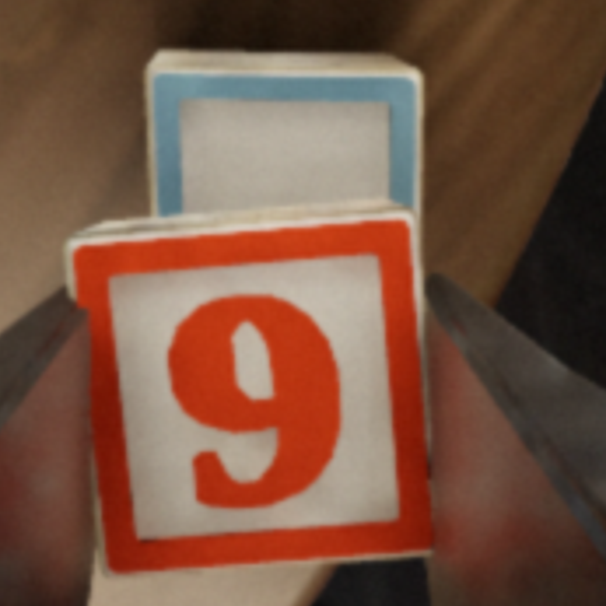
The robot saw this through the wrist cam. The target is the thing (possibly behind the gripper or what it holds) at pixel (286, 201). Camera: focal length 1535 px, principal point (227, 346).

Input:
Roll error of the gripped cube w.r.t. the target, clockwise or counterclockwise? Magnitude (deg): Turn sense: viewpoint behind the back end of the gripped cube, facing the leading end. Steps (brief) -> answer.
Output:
Across its leading end, its midline runs from (115, 368) to (403, 342)
Matched to the target, that would run from (114, 354) to (403, 356)
So it's rolled about 5° counterclockwise
Answer: Counterclockwise, 5°

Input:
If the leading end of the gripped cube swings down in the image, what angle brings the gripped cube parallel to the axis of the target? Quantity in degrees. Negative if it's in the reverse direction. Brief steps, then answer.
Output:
Leading end at (258, 355)
20 mm back along its center line: (255, 393)
If it were straight, that would be at (258, 419)
The difference has a component of 25.5 px up in the image
At about 10.59 px/mm, that's 25.5 / 10.59 = 2.4 mm
Its back end leans asin(2.4 / 20) = 7° that way, so its leading end points down in the image
Answer: -7

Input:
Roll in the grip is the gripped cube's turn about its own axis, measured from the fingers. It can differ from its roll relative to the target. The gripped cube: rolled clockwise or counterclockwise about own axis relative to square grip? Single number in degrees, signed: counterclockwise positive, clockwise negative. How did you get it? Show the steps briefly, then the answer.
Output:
Across its leading end, its midline runs from (115, 368) to (403, 342)
Square in the fingers, that would run from (114, 354) to (403, 356)
So it's rolled about 5° counterclockwise
Answer: 5

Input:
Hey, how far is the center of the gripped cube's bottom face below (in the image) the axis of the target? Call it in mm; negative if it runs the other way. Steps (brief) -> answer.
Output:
Leading end at (258, 355), target at (286, 201)
Gap along the axis ≈ 14.7 mm
Pushed straight on, it lands at (258, 317)
Its miss has a component of 116.0 px down in the image
Scale that way ≈ 8.85 px/mm
Offset = 116.0 / 8.85 = 13.1 mm
Answer: 13.1
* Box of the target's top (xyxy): [152, 73, 423, 324]
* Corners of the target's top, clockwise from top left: (152, 73), (423, 73), (414, 324), (156, 324)
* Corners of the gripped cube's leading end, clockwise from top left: (99, 221), (391, 194), (414, 486), (130, 510)
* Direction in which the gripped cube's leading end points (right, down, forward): [0.03, -0.16, 0.99]
